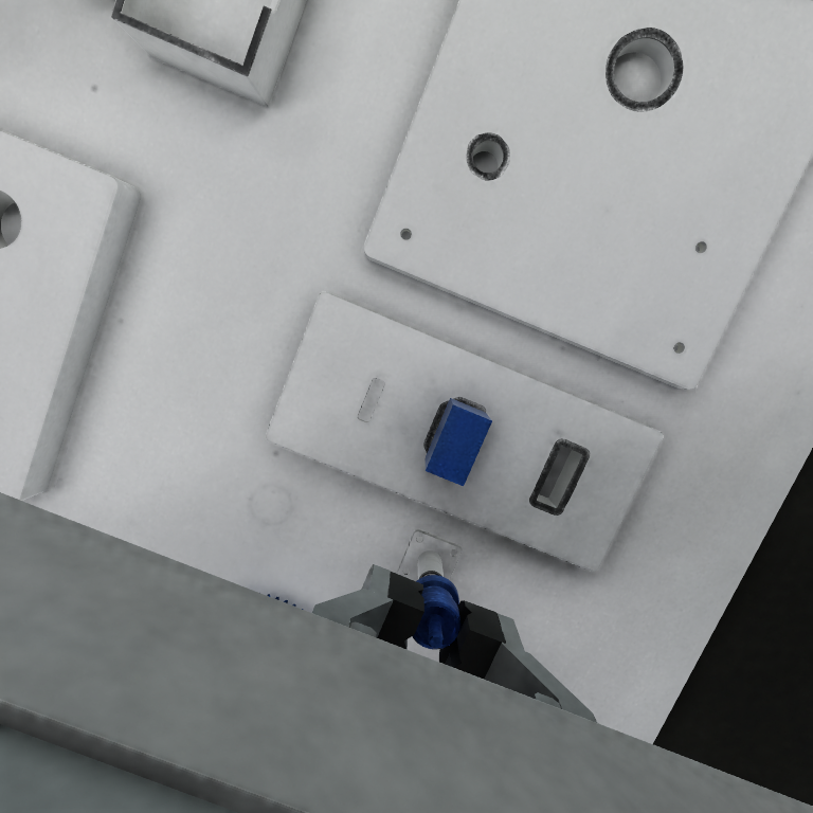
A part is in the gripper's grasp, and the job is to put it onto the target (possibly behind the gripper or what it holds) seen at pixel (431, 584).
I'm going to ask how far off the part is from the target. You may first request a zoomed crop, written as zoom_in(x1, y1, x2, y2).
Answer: zoom_in(360, 510, 530, 680)
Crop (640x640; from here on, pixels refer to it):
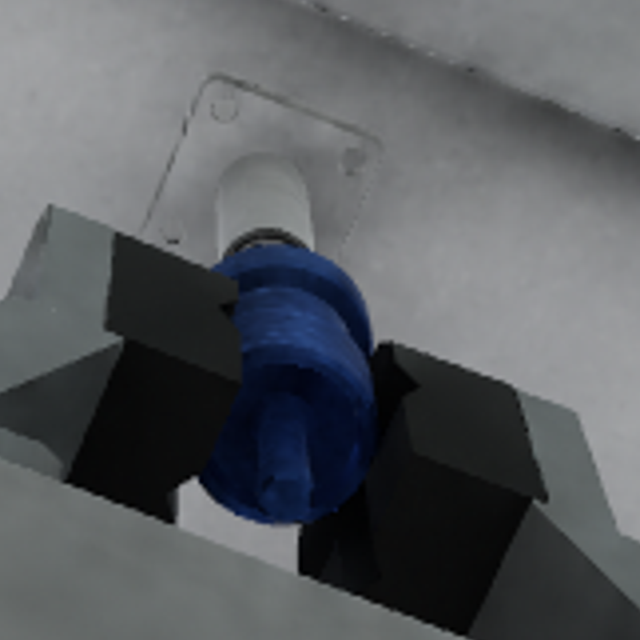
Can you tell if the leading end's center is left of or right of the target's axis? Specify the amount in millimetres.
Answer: Right, 0.3 mm
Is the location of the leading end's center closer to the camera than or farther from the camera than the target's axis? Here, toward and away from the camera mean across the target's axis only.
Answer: Closer
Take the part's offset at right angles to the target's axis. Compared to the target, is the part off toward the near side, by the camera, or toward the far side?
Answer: Toward the near side, 3.3 mm.
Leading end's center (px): (274, 329)
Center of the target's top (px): (267, 278)
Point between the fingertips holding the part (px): (265, 381)
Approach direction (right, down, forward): [0.01, -0.15, 0.99]
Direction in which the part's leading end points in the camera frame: [0.01, -0.15, 0.99]
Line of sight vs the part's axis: 28°
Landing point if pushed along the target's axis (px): (268, 240)
